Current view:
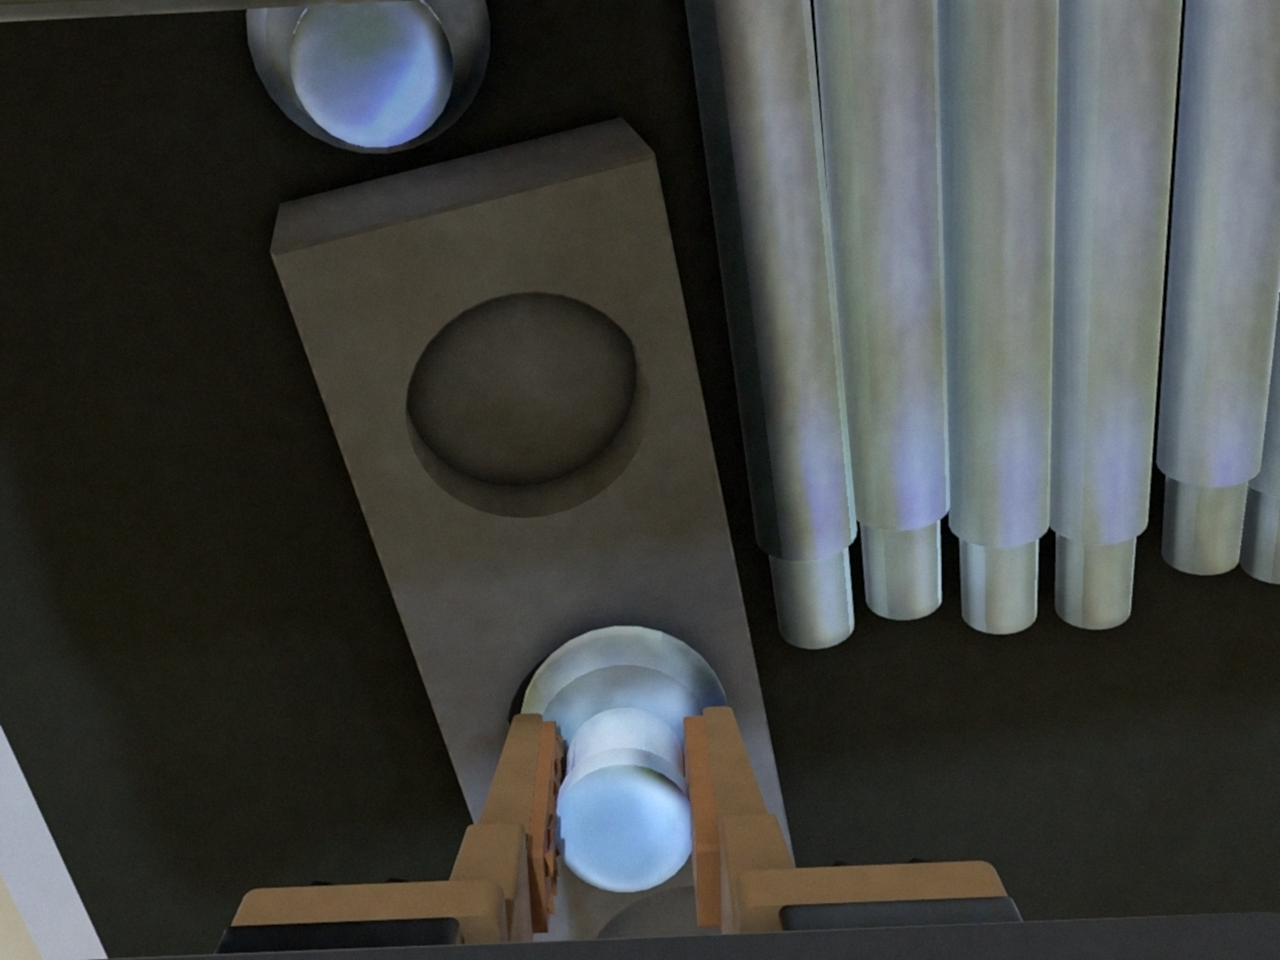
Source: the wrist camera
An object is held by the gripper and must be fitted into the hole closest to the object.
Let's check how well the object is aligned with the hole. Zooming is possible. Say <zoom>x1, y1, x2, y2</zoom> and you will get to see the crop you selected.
<zoom>330, 430, 850, 950</zoom>
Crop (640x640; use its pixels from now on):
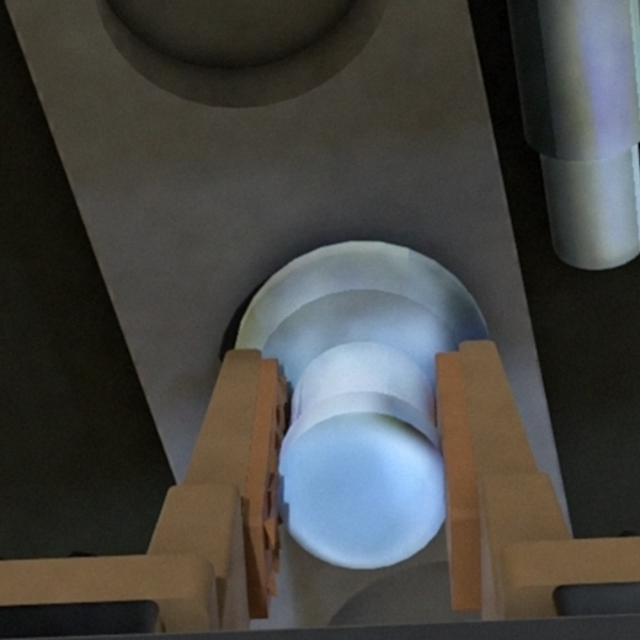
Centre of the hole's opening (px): (349, 356)
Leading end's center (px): (363, 361)
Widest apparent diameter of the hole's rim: 265 px
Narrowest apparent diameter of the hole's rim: 209 px
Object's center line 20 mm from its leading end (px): (363, 435)
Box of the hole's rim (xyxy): [218, 244, 478, 460]
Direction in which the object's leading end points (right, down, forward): [-0.01, -0.25, 0.97]
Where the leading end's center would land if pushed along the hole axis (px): (353, 327)
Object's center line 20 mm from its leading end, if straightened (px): (393, 463)
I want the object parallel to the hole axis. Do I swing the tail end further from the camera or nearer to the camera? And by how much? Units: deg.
14° further
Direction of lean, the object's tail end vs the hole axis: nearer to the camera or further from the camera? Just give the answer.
Nearer
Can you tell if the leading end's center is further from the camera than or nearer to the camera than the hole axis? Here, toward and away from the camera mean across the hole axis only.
Nearer
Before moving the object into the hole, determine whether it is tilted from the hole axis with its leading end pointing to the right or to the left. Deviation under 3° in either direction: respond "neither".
Right
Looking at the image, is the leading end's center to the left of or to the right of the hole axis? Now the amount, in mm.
2 mm right
